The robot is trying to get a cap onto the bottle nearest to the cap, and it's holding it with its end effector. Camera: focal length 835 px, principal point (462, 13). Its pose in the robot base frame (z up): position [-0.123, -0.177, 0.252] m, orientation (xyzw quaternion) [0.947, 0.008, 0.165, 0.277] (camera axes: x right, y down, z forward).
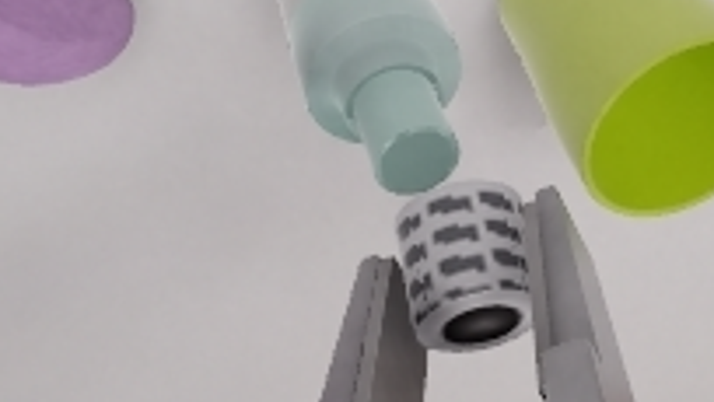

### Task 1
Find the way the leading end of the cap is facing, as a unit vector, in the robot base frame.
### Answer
[0.09, 0.21, -0.97]
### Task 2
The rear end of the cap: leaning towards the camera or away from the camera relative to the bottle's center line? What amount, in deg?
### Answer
Away, 9 deg
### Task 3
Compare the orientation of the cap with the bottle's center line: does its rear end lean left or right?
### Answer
Left
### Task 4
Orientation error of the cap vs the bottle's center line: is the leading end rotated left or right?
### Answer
Right
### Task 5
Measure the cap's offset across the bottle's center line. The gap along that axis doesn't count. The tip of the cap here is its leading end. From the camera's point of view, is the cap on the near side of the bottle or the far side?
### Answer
The far side.
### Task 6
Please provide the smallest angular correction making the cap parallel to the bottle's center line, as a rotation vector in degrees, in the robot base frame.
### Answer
[-12, 5, 0]
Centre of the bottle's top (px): (417, 161)
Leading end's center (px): (458, 218)
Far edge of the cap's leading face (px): (472, 248)
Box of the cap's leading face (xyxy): [393, 179, 522, 253]
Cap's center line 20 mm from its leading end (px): (478, 309)
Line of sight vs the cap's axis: 59 deg
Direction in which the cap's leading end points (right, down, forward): [-0.19, -0.70, 0.69]
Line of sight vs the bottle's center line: 45 deg
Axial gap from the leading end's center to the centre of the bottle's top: 17.7 mm
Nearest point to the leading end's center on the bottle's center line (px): (440, 219)
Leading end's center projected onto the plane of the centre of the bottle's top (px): (434, 161)
